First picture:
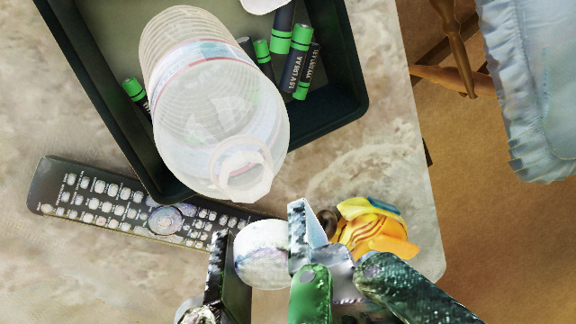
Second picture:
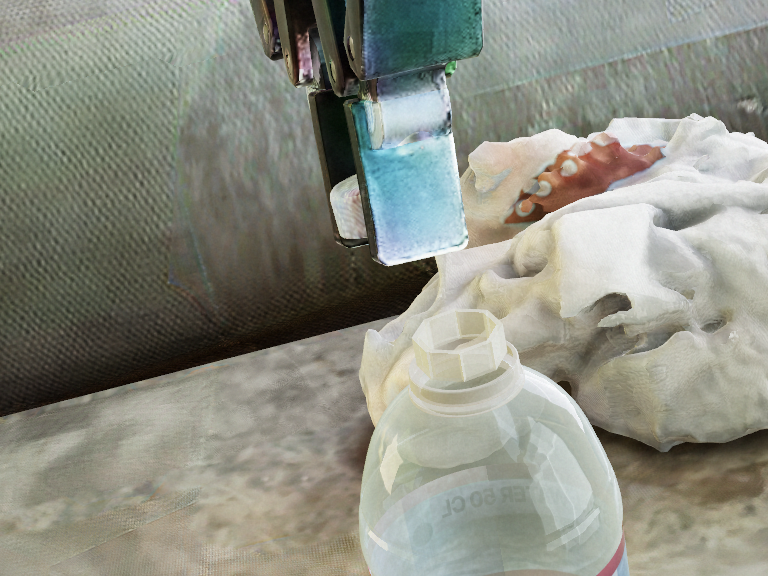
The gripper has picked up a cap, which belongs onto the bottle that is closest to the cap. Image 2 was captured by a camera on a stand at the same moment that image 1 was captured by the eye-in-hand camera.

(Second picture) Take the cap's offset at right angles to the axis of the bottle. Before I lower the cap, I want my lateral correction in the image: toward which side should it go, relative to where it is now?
The right.
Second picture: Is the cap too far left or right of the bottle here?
left
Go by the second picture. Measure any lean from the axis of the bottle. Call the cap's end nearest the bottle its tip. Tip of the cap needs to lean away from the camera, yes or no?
Yes
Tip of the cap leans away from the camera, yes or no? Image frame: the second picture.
No
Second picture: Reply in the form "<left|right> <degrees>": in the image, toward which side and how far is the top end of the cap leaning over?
left 6.3
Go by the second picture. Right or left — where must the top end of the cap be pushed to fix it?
It must be pushed to the right.
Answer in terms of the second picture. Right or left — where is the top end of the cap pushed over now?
It is pushed over to the left.
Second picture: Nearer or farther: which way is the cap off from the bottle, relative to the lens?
Farther
